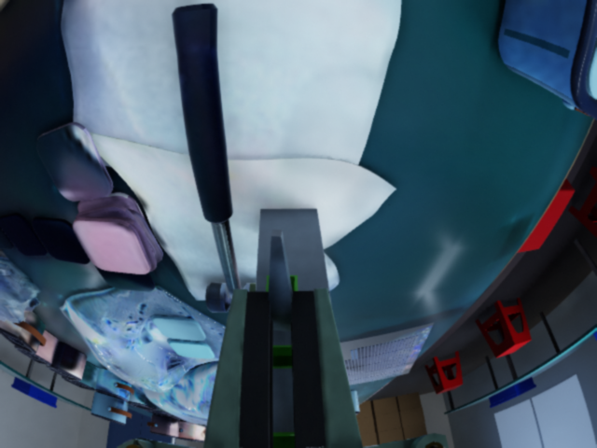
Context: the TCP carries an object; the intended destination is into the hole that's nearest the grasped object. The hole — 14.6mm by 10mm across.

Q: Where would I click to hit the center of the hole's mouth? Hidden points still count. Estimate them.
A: (283, 356)
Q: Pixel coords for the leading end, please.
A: (282, 326)
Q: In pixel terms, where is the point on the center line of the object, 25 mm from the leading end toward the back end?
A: (281, 301)
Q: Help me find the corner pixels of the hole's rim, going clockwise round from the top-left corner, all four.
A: (268, 347), (298, 346), (299, 365), (268, 366)
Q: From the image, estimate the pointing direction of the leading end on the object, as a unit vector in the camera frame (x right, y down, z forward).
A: [-0.02, 0.66, 0.75]
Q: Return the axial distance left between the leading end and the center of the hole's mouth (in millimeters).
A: 24.5
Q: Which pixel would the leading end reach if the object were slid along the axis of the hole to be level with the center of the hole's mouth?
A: (283, 347)
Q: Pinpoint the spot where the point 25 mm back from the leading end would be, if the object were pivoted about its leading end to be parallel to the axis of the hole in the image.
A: (282, 295)
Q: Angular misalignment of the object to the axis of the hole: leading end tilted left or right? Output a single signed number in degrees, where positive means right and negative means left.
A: 1.1
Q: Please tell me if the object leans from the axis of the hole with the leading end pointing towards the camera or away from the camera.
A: Away
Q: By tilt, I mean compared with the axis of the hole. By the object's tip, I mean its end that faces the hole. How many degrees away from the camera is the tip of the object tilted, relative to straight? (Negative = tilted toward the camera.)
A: 5.5°
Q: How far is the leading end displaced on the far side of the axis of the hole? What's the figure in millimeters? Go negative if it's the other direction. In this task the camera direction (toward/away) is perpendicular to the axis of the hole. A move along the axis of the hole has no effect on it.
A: 4.8
